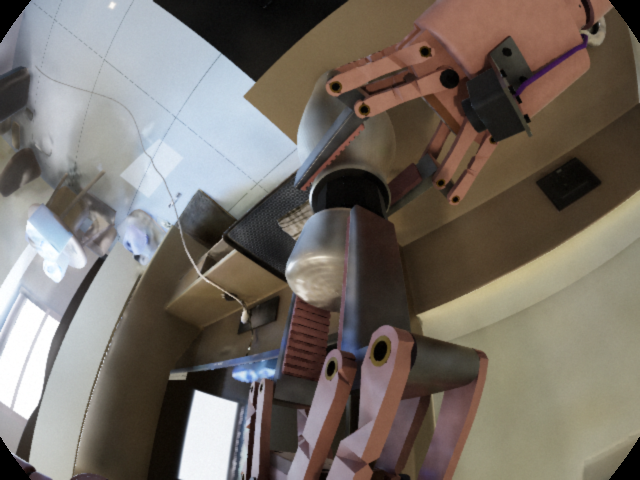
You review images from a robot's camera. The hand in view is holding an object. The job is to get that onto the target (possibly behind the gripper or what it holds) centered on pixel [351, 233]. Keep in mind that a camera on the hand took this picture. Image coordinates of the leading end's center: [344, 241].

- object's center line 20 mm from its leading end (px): [338, 272]
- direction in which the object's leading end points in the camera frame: [0.20, -0.70, 0.68]
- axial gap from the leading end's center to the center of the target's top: 6 mm
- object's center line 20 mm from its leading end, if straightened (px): [345, 272]
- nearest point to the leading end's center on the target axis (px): [352, 242]
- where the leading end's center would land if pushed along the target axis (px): [344, 233]
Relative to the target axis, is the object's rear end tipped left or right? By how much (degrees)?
9° left
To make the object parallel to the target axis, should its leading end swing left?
yes
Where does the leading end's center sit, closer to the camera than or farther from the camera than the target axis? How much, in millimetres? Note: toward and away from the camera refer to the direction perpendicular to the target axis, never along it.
0 mm
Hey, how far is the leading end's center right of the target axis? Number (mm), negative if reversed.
-4
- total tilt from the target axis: 9°
